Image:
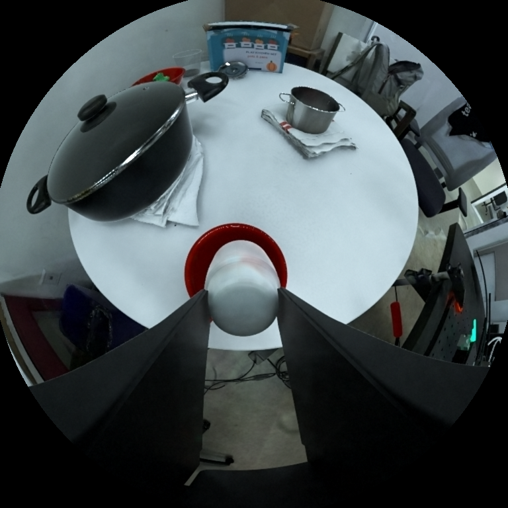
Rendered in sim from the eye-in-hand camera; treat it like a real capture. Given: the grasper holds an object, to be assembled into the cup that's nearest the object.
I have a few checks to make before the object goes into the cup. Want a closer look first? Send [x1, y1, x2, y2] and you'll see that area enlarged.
[140, 120, 370, 350]
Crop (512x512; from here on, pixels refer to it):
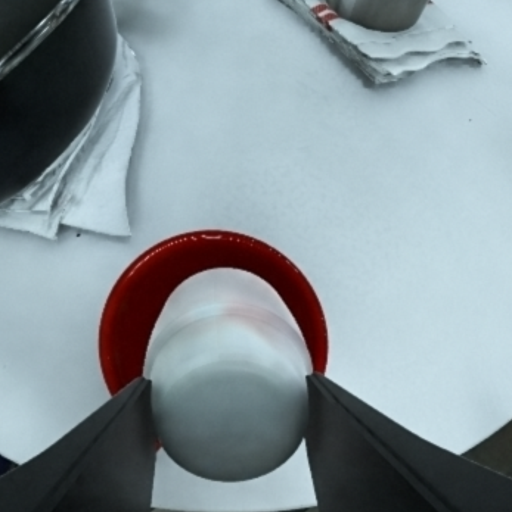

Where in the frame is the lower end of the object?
(224, 331)

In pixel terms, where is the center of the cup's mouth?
(213, 340)

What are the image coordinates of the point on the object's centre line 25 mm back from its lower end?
(226, 360)

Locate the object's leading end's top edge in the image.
(226, 267)

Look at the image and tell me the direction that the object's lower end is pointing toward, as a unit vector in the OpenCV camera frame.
[-0.09, -0.25, 0.96]

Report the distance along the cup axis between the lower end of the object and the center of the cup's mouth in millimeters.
Unclear from nearly end-on: probably 10 to 26 mm. A side view would settle it.

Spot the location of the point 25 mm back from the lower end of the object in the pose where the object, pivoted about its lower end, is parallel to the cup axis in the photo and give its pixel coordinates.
(224, 320)

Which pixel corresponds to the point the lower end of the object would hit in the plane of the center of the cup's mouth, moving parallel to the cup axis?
(224, 337)

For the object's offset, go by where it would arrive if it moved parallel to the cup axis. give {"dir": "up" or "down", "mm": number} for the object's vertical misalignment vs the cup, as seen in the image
{"dir": "up", "mm": 1.3}

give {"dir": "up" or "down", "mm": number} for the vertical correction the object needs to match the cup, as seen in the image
{"dir": "down", "mm": 1.3}

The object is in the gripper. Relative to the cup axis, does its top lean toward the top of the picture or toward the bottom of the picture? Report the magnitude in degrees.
26.6 degrees down

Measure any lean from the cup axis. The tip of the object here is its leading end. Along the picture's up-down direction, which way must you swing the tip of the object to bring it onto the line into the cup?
Downward

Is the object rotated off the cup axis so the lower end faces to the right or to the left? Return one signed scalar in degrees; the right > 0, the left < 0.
-1.5
